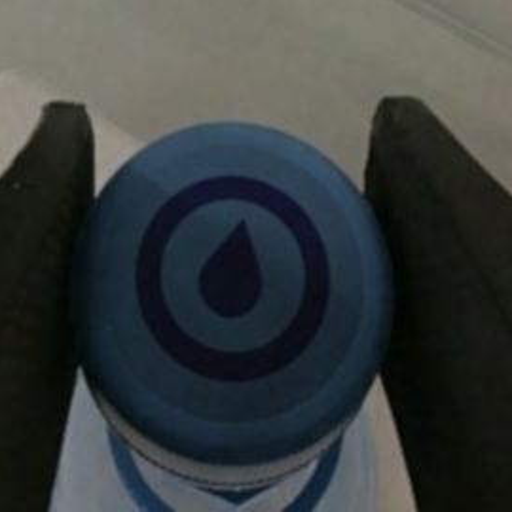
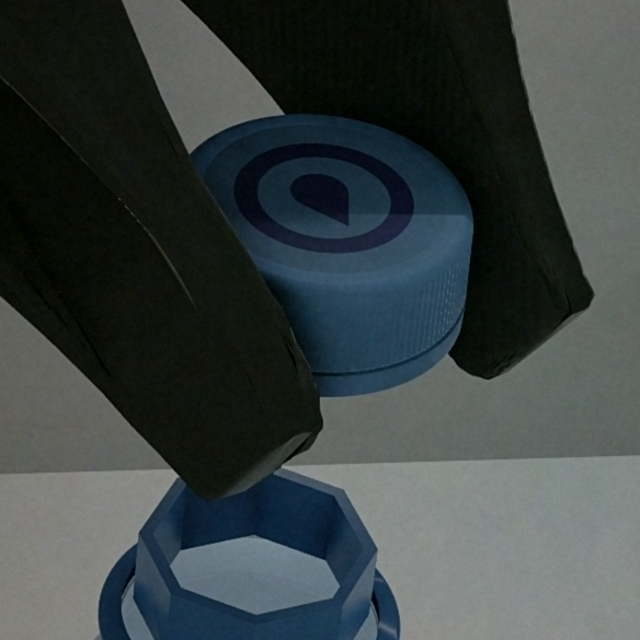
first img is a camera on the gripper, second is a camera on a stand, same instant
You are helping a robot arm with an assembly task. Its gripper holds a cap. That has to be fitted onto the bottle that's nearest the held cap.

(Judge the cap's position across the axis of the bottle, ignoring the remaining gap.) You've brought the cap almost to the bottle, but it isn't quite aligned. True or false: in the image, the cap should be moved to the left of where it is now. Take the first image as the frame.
False

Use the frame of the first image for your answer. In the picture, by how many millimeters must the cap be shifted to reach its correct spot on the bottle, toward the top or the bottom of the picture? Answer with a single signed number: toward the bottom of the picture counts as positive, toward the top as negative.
+1 mm

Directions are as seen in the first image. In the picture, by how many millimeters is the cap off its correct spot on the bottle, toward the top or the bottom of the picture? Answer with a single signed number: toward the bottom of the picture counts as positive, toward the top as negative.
-1 mm

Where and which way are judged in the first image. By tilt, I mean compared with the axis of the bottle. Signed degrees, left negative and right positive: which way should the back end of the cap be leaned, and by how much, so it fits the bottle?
+1.7°
